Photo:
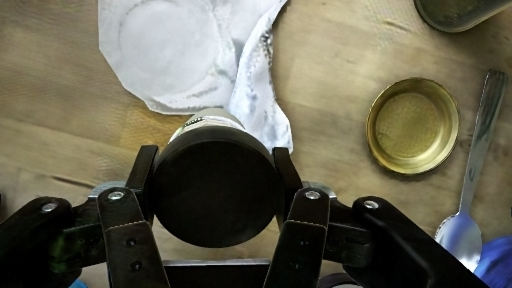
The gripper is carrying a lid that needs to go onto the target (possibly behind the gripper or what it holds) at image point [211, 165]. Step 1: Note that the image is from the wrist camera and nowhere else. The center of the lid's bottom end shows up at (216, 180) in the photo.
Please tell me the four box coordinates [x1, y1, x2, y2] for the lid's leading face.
[153, 125, 276, 229]

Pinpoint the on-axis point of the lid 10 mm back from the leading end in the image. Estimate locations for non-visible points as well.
(216, 193)

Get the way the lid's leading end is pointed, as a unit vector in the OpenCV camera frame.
[-0.09, -0.43, 0.90]

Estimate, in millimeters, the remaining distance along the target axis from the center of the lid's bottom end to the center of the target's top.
Can't tell exactly when looking along the axis: about 14 to 34 mm. A side view would help.

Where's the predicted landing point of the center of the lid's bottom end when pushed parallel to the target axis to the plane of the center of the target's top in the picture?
(215, 166)

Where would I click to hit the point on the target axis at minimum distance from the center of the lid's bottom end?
(211, 179)

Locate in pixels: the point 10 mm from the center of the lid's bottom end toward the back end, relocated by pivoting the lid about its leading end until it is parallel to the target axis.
(216, 186)

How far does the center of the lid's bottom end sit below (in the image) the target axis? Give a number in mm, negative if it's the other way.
0.3

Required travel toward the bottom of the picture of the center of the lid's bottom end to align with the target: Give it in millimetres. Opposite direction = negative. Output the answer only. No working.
-0.3

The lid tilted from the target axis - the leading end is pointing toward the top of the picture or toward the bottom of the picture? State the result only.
up

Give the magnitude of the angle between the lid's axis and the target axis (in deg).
17 deg
